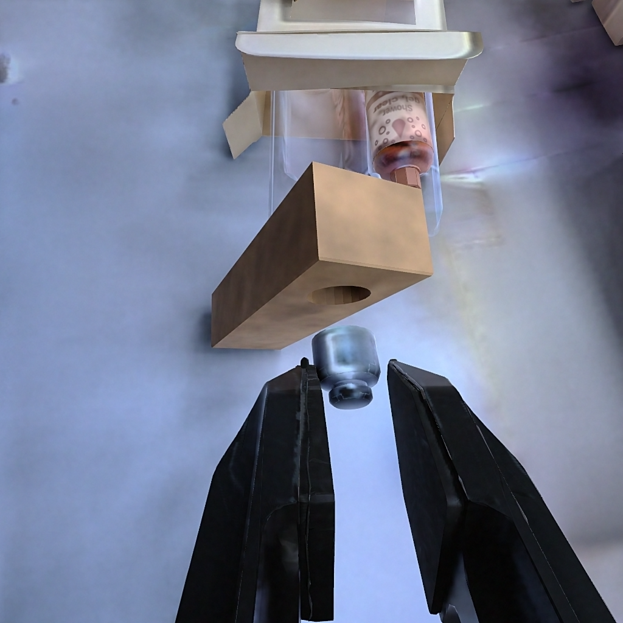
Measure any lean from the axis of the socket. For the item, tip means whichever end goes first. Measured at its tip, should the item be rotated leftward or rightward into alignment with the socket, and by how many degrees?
Rightward, 2.6°
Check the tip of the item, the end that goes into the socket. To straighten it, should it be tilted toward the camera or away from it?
Toward the camera
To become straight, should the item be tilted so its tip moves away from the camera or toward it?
It should be tilted so its tip moves toward the camera.
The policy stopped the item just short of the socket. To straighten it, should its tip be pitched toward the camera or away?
Its tip should be pitched toward the camera.
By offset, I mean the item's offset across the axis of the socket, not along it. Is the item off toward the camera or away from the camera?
away from the camera
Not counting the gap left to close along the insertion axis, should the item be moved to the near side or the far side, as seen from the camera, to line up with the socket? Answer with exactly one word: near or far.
near
